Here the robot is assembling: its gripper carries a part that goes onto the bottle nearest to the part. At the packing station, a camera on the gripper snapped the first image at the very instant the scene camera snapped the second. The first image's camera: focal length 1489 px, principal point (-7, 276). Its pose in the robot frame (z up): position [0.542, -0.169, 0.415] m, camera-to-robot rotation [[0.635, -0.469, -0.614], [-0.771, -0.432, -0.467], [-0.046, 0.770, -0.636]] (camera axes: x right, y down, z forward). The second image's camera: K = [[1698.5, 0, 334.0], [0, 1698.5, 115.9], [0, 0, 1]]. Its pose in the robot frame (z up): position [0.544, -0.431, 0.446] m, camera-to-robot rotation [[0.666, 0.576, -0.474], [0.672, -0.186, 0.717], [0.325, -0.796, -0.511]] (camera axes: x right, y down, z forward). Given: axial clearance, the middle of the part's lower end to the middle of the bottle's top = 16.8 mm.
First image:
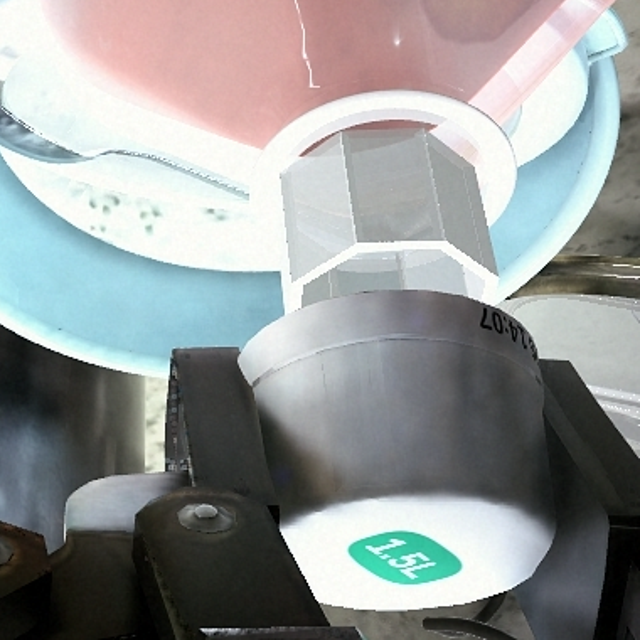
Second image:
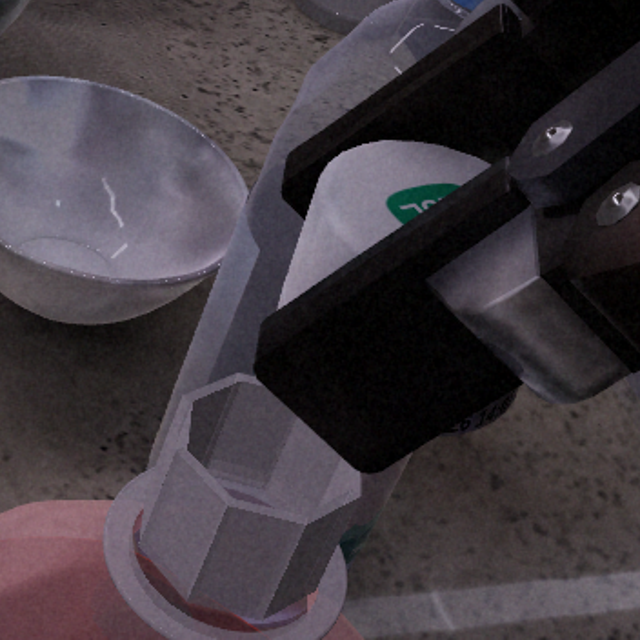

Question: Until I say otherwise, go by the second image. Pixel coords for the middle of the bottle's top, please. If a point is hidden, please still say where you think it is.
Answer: (270, 445)
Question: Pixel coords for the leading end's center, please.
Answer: (397, 349)
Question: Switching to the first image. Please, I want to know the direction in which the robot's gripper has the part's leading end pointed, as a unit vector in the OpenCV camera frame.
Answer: [0.05, -0.83, 0.55]
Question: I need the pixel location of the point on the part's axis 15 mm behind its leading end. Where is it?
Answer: (397, 494)
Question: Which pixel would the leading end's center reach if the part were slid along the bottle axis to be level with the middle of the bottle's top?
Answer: (365, 248)
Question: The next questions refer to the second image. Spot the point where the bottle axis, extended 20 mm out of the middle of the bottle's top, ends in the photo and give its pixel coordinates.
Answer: (321, 328)
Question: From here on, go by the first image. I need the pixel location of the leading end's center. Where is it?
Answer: (383, 367)
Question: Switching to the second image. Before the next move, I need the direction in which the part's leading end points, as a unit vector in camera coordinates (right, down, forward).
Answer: [-0.23, 0.83, 0.52]
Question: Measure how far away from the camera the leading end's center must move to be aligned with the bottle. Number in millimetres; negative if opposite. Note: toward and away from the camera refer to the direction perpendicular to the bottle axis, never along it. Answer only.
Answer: -6.8
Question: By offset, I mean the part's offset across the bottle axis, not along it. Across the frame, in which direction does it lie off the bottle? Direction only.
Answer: right
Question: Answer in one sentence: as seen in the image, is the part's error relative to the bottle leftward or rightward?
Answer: Its error is rightward.
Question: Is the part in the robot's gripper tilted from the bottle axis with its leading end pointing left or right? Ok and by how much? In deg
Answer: 6° right
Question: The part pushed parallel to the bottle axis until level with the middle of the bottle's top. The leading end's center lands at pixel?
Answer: (352, 444)
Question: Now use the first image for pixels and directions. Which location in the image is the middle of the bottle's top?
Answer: (389, 307)
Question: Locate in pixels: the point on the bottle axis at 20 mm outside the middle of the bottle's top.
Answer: (412, 447)
